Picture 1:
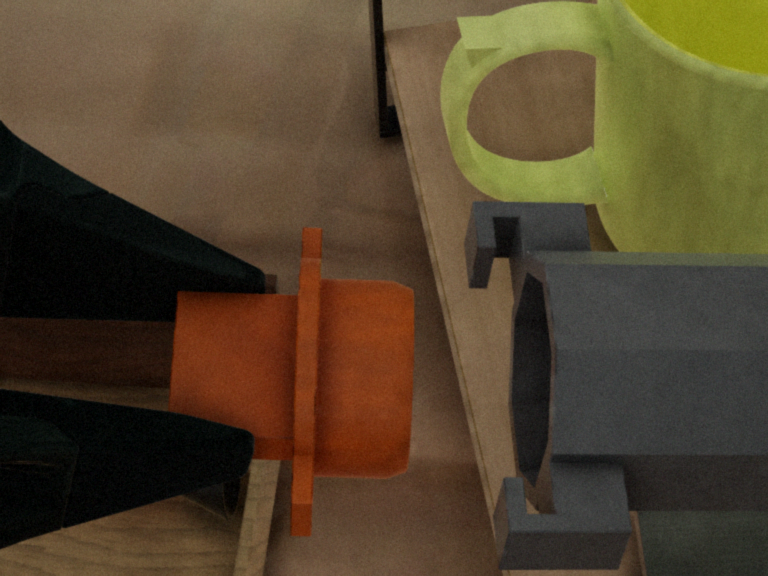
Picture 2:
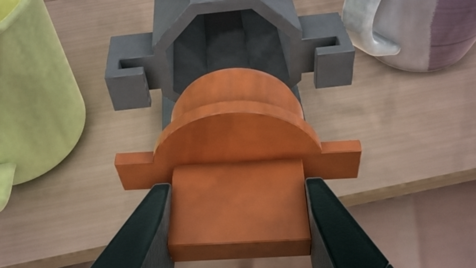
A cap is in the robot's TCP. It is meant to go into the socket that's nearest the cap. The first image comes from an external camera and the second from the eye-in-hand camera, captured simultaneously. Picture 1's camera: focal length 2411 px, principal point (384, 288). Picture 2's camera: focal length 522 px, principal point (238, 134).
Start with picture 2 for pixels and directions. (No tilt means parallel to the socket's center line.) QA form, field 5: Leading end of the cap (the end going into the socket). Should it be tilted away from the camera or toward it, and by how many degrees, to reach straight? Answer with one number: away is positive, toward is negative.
4°
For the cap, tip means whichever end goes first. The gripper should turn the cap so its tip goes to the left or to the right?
So the tip goes to the left.
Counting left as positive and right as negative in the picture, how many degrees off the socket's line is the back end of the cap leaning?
5°
